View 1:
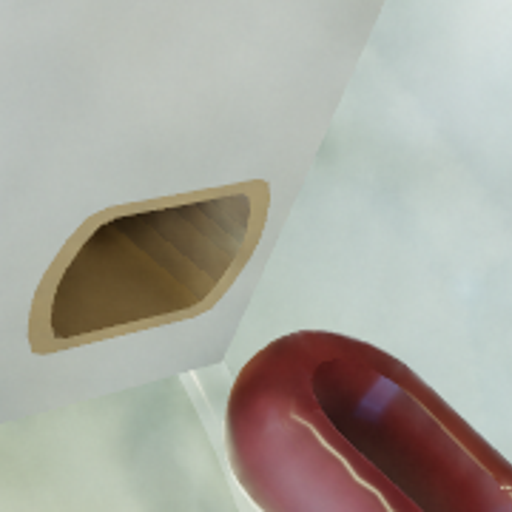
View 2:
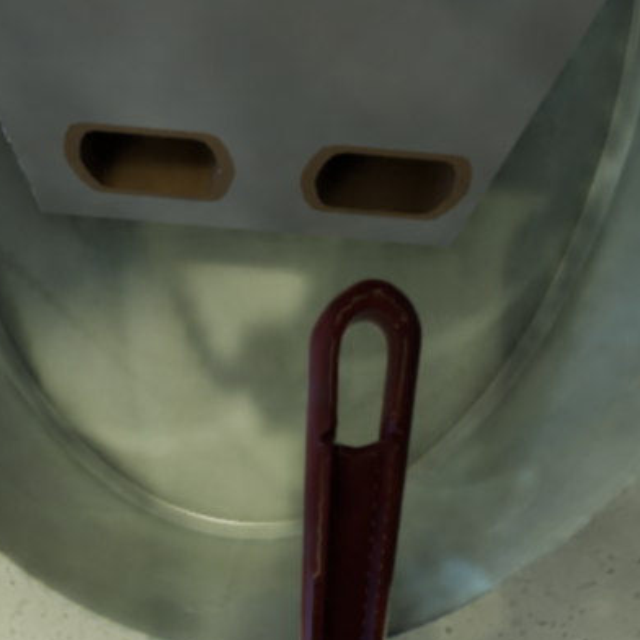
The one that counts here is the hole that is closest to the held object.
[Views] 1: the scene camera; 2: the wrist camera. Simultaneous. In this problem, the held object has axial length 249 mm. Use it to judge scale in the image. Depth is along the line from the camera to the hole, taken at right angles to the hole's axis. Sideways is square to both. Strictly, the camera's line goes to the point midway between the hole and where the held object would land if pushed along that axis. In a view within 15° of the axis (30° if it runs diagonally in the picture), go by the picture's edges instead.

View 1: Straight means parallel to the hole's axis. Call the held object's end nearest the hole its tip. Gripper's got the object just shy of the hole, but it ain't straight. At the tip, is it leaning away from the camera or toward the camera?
Toward
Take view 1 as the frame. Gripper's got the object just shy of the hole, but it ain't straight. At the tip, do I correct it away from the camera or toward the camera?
Away
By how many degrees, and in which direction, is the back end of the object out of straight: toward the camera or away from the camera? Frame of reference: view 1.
9°, away from the camera
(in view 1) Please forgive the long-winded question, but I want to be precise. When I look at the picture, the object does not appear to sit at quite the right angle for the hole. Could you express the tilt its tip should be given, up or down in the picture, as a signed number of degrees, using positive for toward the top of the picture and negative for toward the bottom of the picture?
-4°
